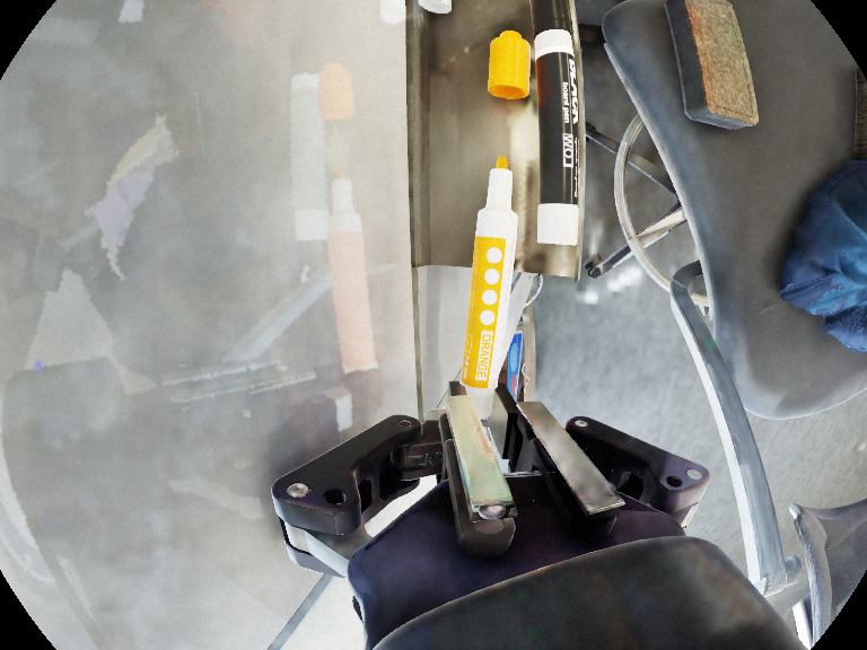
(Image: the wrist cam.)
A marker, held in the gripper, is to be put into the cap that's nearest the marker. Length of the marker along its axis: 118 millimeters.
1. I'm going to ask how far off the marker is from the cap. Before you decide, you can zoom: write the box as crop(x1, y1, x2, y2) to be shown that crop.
crop(440, 80, 620, 260)
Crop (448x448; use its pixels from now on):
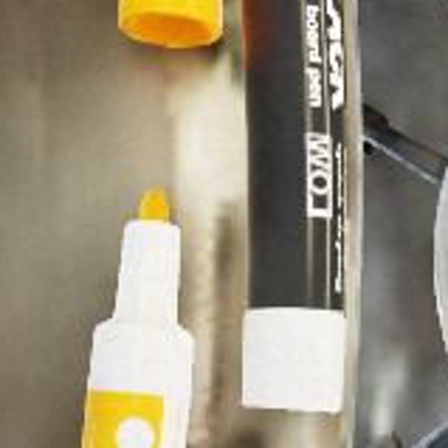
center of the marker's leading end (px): x=155, y=191
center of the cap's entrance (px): x=169, y=29
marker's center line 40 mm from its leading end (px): x=136, y=420
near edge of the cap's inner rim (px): x=170, y=15
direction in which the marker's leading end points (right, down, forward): [0.08, -0.97, -0.23]
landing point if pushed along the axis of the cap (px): x=165, y=29

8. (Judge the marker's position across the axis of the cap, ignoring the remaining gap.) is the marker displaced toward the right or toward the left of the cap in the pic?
toward the left

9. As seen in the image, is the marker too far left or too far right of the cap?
Too far left

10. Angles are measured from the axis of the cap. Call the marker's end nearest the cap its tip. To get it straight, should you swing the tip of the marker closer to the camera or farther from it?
closer

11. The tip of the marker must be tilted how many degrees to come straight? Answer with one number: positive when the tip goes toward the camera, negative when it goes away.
+4.8°
